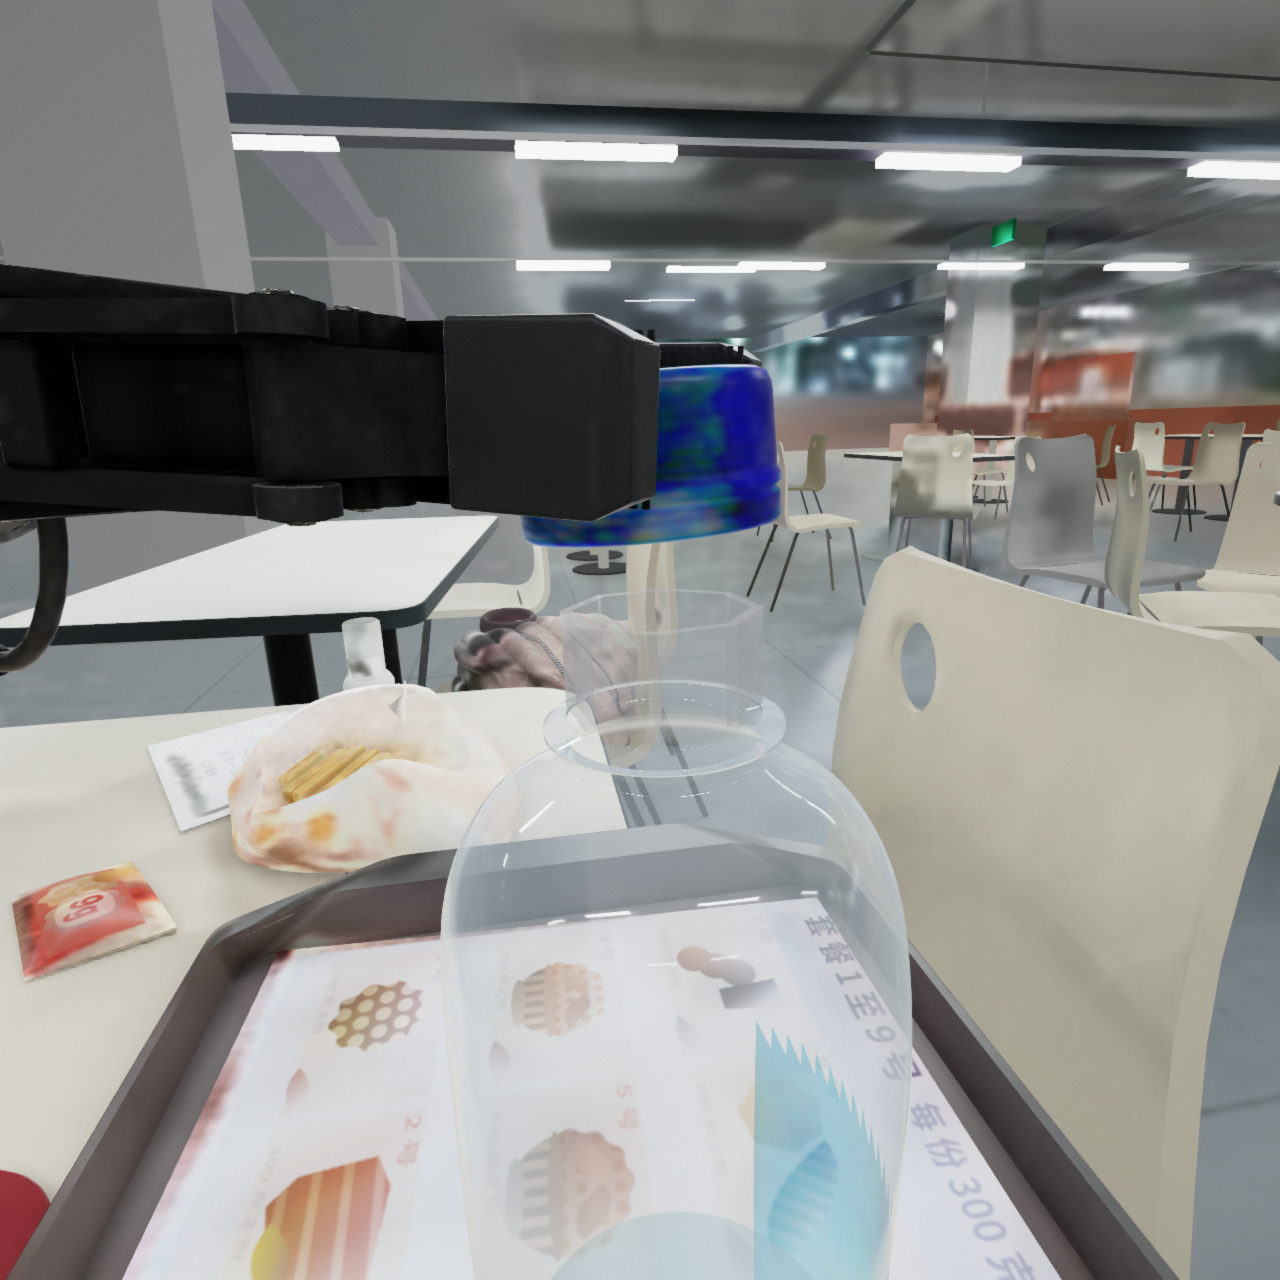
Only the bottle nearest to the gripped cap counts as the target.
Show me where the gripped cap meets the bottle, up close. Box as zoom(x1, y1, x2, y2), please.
zoom(370, 310, 790, 730)
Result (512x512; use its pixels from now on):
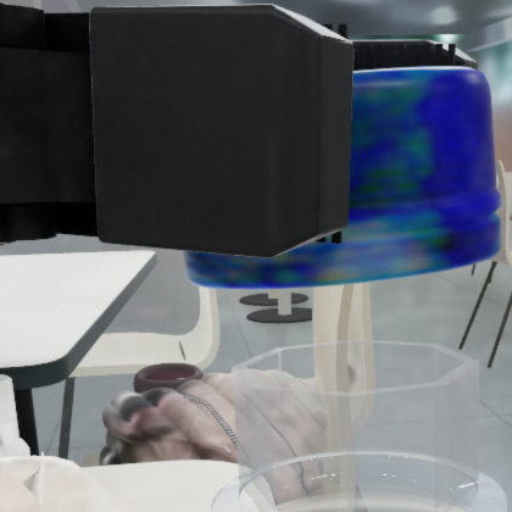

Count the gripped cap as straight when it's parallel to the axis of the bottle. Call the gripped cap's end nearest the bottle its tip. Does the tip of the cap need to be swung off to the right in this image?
No.

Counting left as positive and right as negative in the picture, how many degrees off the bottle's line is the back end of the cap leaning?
3°

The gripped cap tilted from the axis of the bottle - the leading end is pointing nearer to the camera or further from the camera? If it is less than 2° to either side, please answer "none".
none

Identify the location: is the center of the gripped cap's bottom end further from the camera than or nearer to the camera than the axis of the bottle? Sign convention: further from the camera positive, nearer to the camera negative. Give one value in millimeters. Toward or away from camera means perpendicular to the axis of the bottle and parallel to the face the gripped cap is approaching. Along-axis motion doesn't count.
-3

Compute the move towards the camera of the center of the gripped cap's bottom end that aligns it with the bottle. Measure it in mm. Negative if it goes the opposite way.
-3

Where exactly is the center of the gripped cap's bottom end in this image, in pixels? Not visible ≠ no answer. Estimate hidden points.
(343, 264)

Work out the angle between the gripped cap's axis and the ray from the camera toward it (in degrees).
83°

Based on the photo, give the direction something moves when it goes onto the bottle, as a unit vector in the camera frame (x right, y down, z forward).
[0.04, 0.96, 0.27]

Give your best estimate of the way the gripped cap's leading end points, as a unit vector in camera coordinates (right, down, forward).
[0.09, 0.96, 0.26]

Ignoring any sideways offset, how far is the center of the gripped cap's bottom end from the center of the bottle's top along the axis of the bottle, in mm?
11 mm

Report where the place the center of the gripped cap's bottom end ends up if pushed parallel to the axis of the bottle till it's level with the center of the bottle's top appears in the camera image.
(346, 370)
